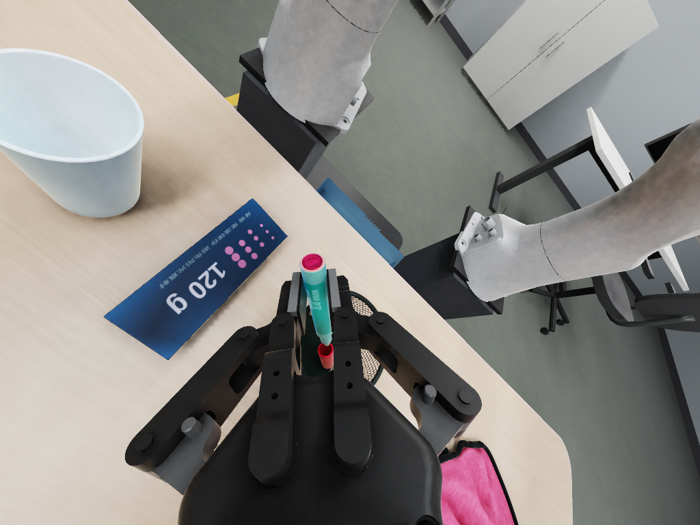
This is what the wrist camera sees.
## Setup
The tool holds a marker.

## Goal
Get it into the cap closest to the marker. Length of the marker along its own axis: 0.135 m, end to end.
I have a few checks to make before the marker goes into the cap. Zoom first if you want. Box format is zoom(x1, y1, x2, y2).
zoom(280, 310, 380, 410)
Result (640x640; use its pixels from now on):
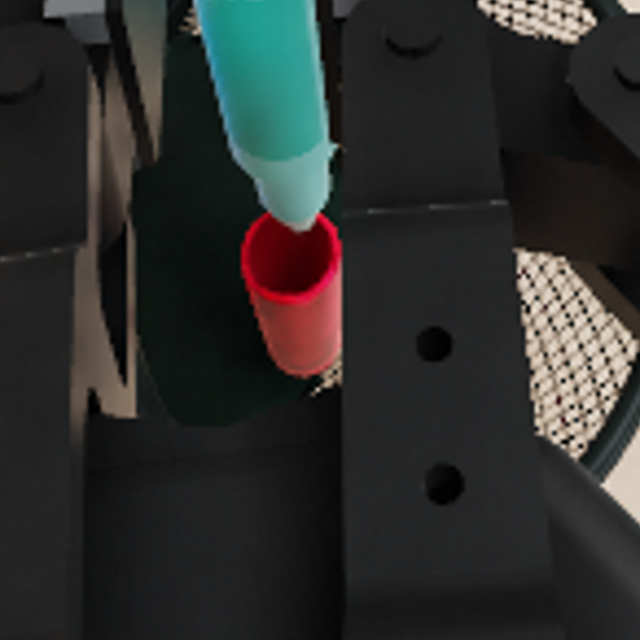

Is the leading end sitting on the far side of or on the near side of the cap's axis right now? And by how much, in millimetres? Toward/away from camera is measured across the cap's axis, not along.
1.7 mm to the far side

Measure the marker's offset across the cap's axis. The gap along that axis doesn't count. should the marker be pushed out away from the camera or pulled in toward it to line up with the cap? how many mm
pulled in toward the camera, 1.7 mm

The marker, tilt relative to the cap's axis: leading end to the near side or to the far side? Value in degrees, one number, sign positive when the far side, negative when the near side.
0

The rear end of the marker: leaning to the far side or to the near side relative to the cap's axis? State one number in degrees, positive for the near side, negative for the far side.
0

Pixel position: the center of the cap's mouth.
(290, 252)

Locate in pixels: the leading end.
(301, 223)

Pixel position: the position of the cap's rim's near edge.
(296, 293)

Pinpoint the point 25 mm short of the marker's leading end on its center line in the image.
(290, 161)

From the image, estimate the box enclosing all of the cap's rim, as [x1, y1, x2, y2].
[248, 211, 332, 294]

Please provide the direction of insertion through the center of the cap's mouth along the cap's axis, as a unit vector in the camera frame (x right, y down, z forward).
[-0.01, 0.65, 0.76]

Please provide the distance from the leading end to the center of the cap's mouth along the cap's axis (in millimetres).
6.8

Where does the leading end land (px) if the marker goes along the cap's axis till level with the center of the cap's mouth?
(303, 239)

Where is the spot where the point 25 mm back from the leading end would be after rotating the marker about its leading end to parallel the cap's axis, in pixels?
(291, 159)
